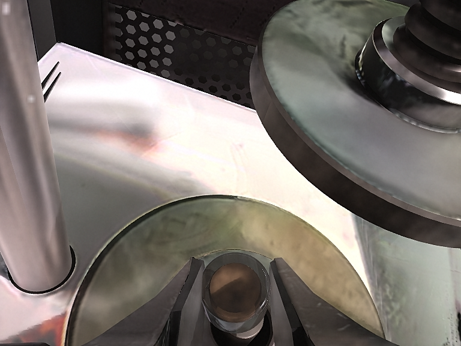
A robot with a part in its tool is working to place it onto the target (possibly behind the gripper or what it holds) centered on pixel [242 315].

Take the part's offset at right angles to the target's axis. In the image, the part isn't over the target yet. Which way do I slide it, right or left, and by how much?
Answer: Right, 7 mm
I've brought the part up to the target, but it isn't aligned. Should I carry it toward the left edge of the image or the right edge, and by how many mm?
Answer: The right edge, 7 mm
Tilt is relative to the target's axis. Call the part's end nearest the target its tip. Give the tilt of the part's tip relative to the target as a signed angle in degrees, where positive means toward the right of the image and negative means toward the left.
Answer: +13.5°
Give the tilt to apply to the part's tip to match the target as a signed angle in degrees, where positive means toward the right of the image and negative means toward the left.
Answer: -13.5°
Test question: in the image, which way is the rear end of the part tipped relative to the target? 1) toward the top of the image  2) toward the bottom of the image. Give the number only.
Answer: 2
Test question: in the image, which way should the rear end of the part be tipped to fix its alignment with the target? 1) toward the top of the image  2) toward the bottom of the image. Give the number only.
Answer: 1
